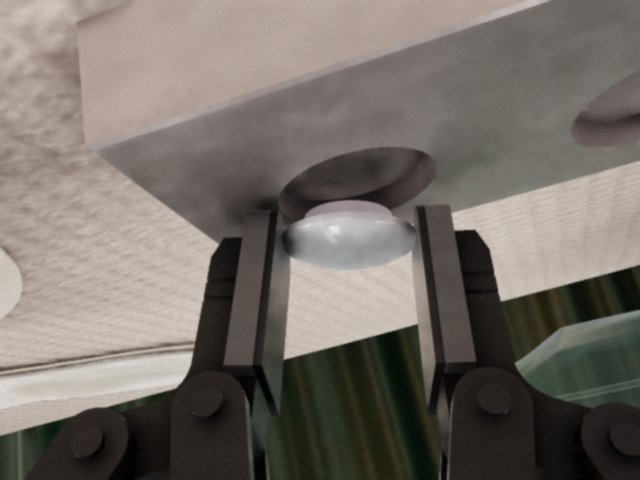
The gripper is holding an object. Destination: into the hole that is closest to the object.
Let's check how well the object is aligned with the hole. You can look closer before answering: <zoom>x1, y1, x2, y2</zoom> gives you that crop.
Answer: <zoom>240, 100, 530, 390</zoom>
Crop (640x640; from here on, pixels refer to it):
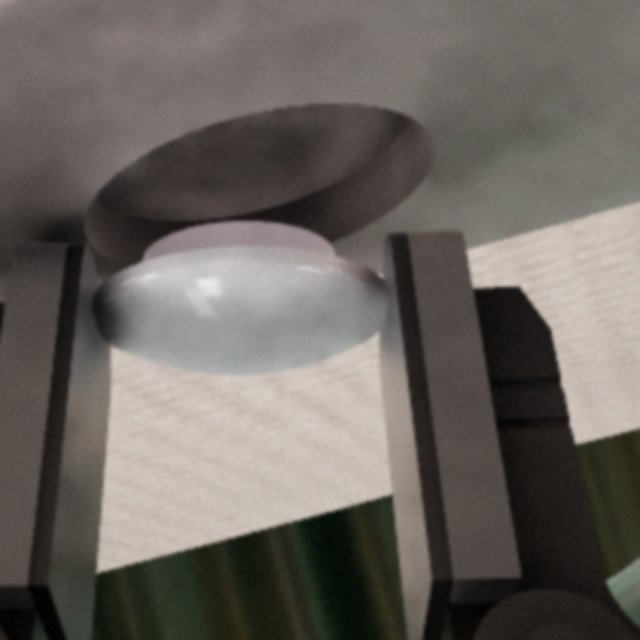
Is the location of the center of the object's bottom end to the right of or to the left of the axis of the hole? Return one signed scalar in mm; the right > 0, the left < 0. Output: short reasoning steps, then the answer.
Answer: Leading end at (238, 261), hole at (259, 198)
Gap along the axis ≈ 4.7 mm
Pushed straight in, it lands at (228, 219)
Its miss has a component of 35.2 px to the left
Scale that way ≈ 10.04 px/mm
Offset = 35.2 / 10.04 = 3.5 mm
Final answer: -3.5
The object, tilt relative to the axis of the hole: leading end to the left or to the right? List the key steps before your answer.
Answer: Leading end at (238, 261)
10 mm back along its center line: (241, 356)
If it were straight, that would be at (260, 354)
The difference has a component of 19.1 px to the left
At about 10.3 px/mm, that's 19.1 / 10.3 = 1.9 mm
Its back end leans asin(1.9 / 10) = 11° that way, so its leading end points to the right
Final answer: Right
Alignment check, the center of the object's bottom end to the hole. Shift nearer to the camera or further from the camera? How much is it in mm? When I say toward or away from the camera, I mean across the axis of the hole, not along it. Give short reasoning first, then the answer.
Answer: Leading end at (238, 261), hole at (259, 198)
Gap along the axis ≈ 4.7 mm
Pushed straight in, it lands at (228, 219)
Its miss has a component of 13.2 px further from the camera
Scale that way ≈ 4.08 px/mm
Offset = 13.2 / 4.08 = 3.2 mm
Final answer: 3.2 mm nearer
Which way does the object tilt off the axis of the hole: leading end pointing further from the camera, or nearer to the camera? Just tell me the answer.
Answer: Further
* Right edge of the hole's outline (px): (434, 154)
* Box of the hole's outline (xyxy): [84, 103, 433, 273]
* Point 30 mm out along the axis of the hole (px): (333, 491)
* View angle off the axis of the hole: 66 degrees
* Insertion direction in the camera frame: [-0.20, -0.92, 0.35]
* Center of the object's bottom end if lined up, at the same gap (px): (270, 240)
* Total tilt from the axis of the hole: 11 degrees
